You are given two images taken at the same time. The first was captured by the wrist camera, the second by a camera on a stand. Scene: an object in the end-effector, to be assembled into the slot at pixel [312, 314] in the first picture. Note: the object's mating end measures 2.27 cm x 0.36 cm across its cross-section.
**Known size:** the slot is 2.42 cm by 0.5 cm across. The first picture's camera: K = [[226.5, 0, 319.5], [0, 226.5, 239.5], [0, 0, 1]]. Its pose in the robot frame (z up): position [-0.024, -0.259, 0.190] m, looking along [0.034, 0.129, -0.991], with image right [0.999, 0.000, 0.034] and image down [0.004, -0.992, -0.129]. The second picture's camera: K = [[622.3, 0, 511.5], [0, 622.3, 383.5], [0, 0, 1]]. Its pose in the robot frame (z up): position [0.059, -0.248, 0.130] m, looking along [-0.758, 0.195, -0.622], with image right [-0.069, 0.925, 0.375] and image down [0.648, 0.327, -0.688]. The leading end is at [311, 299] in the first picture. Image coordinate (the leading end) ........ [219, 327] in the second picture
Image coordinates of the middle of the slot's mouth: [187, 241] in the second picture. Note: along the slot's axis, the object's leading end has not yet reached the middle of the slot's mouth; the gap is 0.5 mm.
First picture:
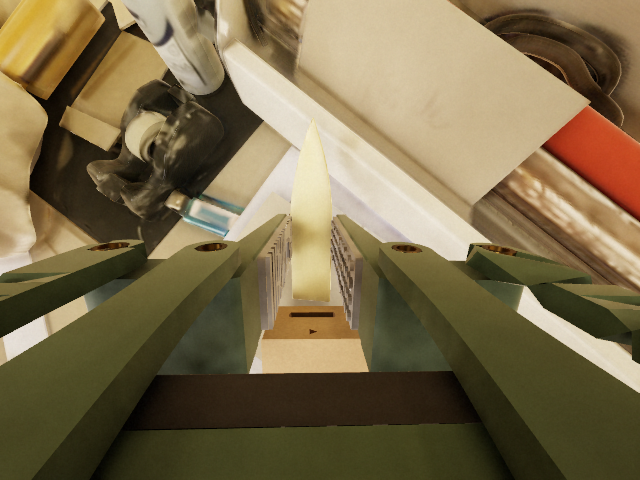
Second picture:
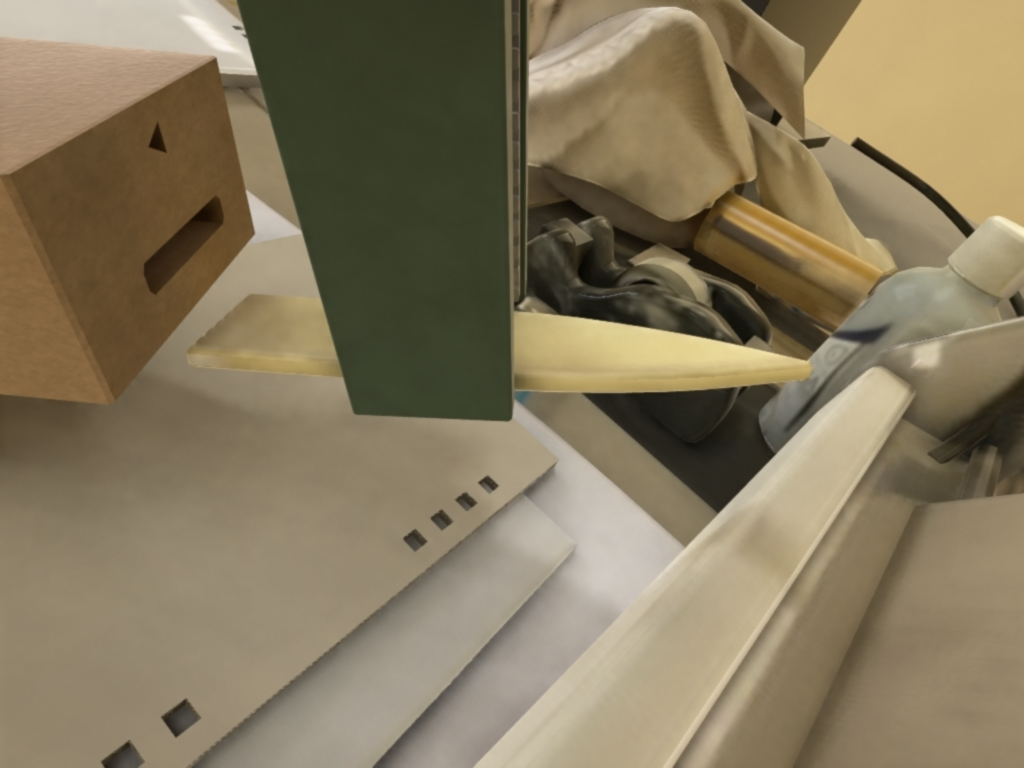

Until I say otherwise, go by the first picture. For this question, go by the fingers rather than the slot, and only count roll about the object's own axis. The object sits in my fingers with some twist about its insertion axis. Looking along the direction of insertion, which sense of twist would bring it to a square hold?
Counterclockwise
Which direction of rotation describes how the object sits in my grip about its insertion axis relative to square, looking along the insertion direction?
Clockwise
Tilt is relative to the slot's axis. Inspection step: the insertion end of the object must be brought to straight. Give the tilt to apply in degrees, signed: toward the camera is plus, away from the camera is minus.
2°
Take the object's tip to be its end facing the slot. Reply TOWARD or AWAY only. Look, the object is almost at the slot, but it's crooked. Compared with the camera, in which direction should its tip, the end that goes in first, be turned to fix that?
TOWARD
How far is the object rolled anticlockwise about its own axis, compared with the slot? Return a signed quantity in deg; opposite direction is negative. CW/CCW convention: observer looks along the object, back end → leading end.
-9
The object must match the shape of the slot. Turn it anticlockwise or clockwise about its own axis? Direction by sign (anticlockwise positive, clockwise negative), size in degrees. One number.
+9
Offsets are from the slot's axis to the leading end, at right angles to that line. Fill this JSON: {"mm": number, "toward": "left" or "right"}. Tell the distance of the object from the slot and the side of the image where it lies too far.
{"mm": 0.7, "toward": "left"}
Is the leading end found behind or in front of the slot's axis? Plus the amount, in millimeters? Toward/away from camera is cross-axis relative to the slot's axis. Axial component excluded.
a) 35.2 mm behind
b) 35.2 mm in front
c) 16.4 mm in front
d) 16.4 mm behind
d
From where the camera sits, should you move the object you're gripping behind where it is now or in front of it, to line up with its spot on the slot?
In front
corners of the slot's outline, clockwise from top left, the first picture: [289, 312], [334, 312], [335, 317], [288, 317]
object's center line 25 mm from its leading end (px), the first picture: [311, 259]
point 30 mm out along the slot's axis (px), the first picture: [312, 259]
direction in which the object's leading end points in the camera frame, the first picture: [-0.01, 0.98, 0.22]
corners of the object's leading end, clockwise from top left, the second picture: [182, 348], [245, 291], [249, 309], [187, 369]
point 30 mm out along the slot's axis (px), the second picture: [384, 259]
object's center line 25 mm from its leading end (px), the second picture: [365, 337]
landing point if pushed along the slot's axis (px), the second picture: [216, 326]
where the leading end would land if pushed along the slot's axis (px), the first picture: [311, 300]
